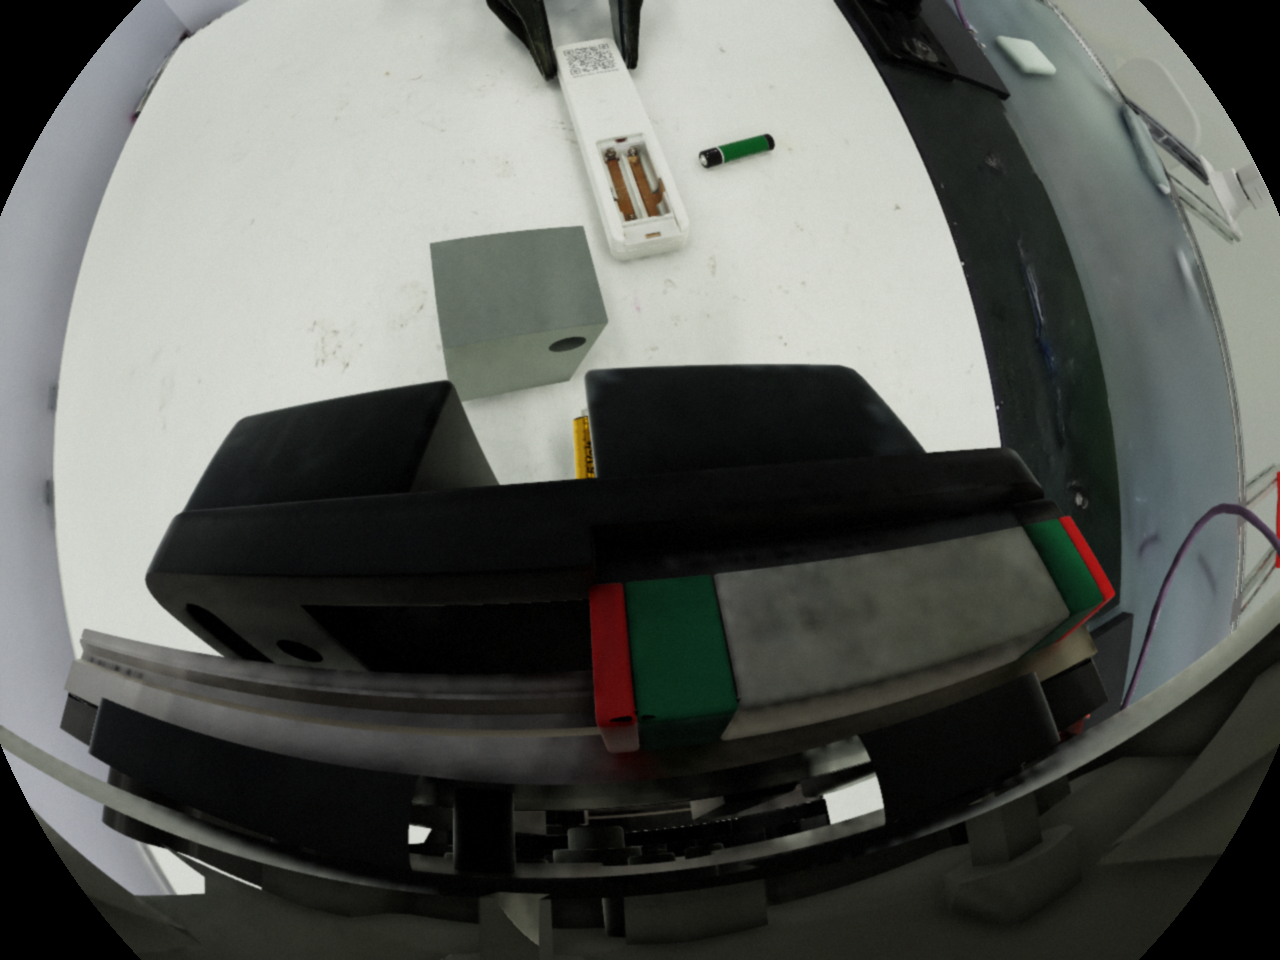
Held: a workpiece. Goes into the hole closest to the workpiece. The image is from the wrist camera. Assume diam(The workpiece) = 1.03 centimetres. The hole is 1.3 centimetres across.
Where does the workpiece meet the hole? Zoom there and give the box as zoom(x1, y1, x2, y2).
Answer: zoom(470, 310, 690, 530)
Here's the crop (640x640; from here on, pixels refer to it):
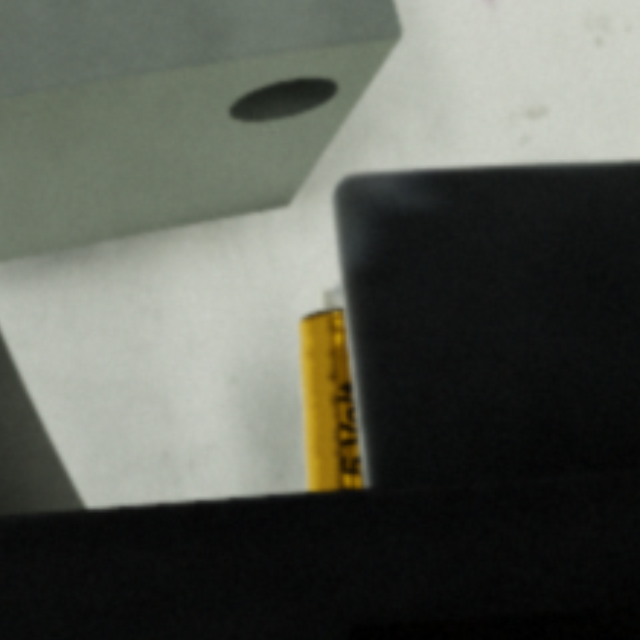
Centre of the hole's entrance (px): (283, 100)
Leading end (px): (341, 317)
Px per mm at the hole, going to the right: 8.6
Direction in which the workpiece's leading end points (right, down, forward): [-0.07, -0.99, 0.11]
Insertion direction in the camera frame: [-0.25, -0.97, 0.02]
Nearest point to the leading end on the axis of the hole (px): (335, 315)
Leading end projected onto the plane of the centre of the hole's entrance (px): (290, 105)
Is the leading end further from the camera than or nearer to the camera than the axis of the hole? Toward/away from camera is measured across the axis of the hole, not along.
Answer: Further
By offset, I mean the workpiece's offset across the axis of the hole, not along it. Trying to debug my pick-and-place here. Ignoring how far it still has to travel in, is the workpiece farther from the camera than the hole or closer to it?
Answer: Farther
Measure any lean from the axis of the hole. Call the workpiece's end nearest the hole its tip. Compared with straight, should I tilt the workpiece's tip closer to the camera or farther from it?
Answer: Closer to the camera.
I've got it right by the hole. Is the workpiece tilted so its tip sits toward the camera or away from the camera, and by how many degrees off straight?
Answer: Tip away from the camera, 5°
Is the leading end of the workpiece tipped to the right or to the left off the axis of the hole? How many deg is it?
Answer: Right, 10°
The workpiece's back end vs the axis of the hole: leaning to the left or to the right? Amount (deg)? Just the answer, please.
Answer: Left, 10°
